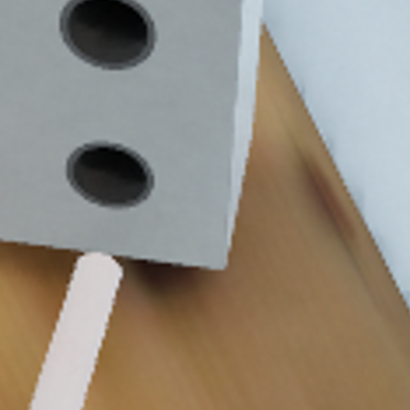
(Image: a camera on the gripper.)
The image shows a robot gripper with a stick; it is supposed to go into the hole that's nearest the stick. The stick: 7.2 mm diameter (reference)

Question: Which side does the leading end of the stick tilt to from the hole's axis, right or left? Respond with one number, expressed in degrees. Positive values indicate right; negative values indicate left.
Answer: +1
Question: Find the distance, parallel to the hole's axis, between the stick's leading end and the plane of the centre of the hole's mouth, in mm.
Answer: 27.6 mm
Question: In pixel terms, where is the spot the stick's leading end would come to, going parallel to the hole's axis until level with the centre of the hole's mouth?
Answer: x=132, y=150
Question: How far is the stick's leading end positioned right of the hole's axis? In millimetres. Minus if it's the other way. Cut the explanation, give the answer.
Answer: +2.5
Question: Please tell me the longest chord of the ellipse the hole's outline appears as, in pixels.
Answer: 76
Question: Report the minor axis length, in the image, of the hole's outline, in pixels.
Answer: 54
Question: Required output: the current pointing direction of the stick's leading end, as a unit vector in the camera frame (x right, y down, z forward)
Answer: [0.20, -0.75, 0.64]
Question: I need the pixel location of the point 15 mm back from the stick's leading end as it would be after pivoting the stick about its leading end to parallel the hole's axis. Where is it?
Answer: x=80, y=337
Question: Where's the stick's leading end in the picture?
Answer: x=99, y=266
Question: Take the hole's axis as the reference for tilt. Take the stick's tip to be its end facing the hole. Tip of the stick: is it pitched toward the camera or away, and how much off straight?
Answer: Toward, 3°
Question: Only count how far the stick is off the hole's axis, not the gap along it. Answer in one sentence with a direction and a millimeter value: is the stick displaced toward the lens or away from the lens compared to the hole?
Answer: It is displaced 7.2 mm toward the lens.
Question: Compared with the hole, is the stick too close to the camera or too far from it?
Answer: Too close
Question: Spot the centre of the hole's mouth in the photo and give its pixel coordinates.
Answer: x=109, y=175
